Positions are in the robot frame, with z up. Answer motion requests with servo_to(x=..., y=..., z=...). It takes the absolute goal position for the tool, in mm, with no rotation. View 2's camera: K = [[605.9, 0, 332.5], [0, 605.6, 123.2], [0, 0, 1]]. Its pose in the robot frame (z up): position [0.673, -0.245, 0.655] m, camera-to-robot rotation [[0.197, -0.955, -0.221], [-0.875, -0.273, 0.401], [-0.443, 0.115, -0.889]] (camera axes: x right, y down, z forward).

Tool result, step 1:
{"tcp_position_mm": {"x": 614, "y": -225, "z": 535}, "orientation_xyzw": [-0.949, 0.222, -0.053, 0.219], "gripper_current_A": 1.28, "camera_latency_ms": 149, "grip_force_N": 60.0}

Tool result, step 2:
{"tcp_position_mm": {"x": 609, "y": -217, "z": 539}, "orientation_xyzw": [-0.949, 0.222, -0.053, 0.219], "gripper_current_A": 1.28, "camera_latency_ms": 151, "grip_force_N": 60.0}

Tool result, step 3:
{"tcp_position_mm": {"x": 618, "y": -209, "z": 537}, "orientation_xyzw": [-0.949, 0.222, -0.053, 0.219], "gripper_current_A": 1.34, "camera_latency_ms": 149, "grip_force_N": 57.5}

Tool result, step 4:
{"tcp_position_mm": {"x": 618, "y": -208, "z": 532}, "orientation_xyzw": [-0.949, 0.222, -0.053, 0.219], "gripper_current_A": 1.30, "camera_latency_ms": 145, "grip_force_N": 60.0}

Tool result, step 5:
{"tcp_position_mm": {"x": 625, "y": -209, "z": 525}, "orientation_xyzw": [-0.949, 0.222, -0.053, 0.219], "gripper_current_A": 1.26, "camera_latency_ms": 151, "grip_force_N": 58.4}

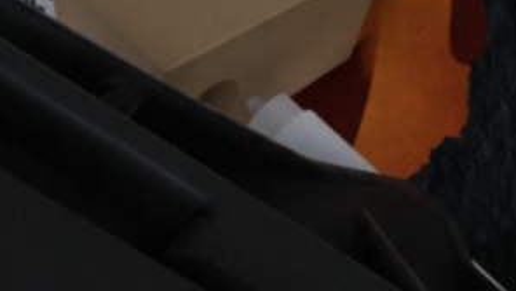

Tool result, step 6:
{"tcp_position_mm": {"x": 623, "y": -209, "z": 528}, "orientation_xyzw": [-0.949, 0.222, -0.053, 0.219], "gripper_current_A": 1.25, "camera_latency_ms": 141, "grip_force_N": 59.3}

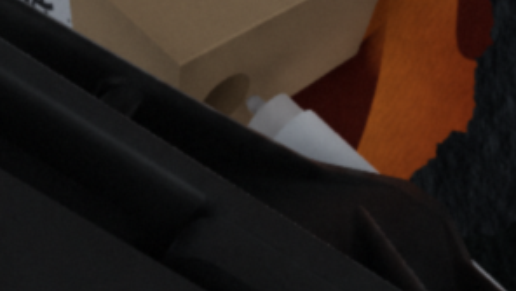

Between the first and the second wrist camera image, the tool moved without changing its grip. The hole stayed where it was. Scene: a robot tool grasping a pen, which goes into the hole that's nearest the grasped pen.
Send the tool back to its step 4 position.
servo_to(x=618, y=-208, z=532)

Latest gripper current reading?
1.25 A

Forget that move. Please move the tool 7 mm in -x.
servo_to(x=616, y=-209, z=528)
